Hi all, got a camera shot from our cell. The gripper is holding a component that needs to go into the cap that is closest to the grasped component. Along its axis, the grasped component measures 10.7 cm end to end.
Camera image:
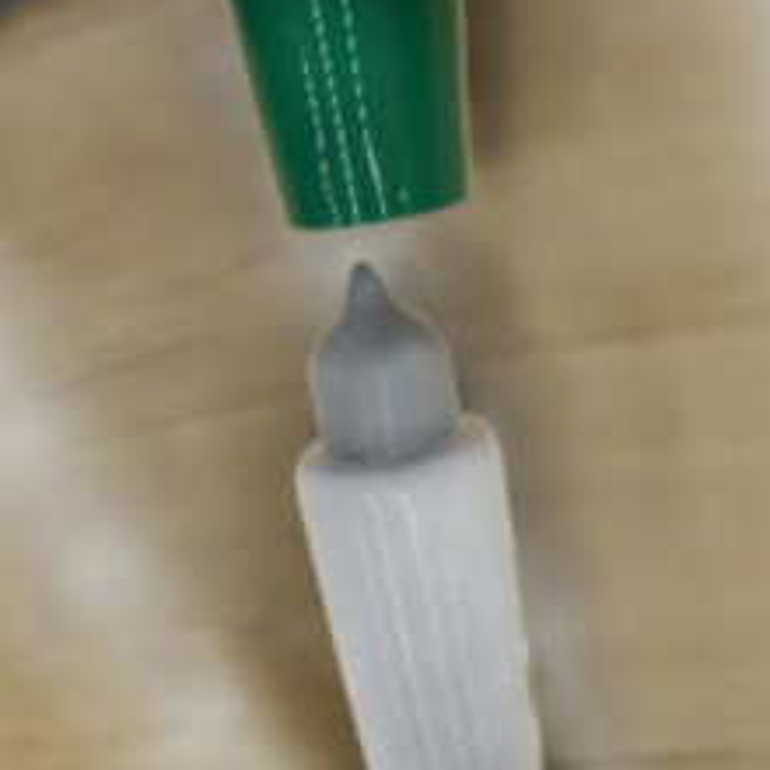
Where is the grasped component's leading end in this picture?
[360, 262]
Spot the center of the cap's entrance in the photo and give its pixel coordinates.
[378, 208]
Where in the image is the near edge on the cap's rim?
[381, 221]
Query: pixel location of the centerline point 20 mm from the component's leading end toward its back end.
[402, 491]
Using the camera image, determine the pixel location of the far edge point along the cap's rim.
[375, 198]
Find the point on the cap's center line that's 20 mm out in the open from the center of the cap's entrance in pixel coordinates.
[414, 428]
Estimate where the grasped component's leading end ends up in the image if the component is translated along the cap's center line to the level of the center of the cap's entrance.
[352, 216]
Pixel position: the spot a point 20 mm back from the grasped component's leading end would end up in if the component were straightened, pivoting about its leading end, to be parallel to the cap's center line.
[399, 481]
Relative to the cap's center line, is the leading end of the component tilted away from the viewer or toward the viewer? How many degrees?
7 degrees away
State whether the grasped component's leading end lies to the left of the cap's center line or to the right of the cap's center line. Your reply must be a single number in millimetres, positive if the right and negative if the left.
-2.1
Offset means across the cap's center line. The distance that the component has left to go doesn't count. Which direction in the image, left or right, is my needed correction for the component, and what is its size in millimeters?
Right, 2.1 mm
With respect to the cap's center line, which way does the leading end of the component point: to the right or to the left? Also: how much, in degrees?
0 degrees
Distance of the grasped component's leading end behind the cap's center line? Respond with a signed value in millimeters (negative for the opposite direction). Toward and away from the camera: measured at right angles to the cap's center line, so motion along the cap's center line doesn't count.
-2.0
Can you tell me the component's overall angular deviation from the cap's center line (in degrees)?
7
